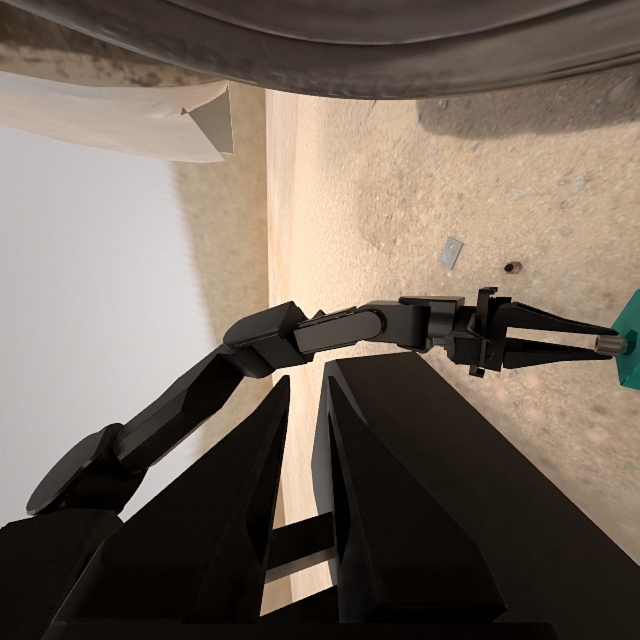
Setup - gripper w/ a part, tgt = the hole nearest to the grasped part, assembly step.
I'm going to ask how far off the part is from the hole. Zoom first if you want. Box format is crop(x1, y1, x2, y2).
crop(540, 300, 640, 400)
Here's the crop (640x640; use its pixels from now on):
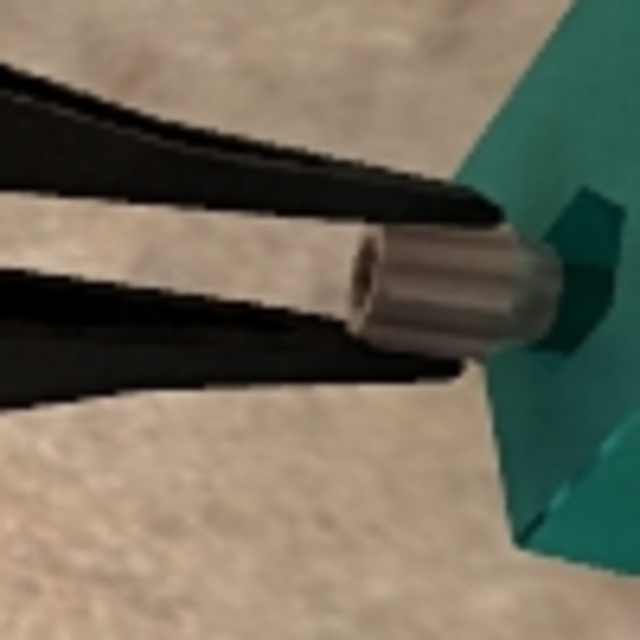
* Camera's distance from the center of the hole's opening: 33.1 cm
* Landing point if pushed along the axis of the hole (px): (553, 296)
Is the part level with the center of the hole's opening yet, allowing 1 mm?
Yes
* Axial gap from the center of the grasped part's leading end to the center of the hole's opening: 1 mm
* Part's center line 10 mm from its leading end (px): (425, 281)
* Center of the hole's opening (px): (567, 280)
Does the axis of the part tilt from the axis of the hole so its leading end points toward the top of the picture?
Yes
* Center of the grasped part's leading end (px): (544, 295)
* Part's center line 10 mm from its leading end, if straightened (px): (429, 276)
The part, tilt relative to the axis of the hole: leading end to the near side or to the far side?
Near side
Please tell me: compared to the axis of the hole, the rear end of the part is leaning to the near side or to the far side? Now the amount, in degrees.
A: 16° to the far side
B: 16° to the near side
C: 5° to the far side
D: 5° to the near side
C
